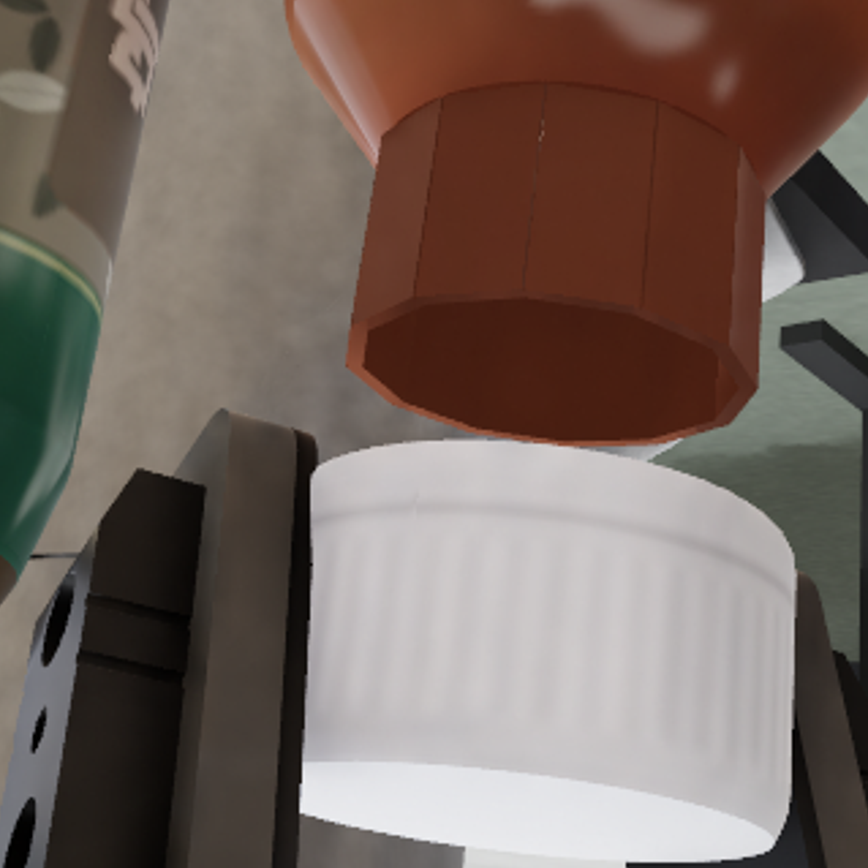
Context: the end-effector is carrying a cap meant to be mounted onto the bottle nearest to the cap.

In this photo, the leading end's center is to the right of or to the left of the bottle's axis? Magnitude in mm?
right, 0.3 mm

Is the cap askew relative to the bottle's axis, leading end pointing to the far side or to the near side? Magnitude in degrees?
far side, 2°

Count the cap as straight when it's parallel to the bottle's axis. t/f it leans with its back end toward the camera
true

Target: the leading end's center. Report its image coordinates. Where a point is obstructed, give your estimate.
(535, 529)

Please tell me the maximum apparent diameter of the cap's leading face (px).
513 px

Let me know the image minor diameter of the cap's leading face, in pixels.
160 px

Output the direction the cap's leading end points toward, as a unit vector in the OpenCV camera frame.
[0.11, -0.88, 0.46]

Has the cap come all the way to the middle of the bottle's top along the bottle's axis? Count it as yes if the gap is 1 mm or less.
no

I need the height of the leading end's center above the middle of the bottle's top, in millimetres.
13.0 mm

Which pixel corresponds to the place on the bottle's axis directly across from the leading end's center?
(530, 534)

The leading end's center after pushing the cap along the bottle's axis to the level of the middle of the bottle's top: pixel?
(551, 370)
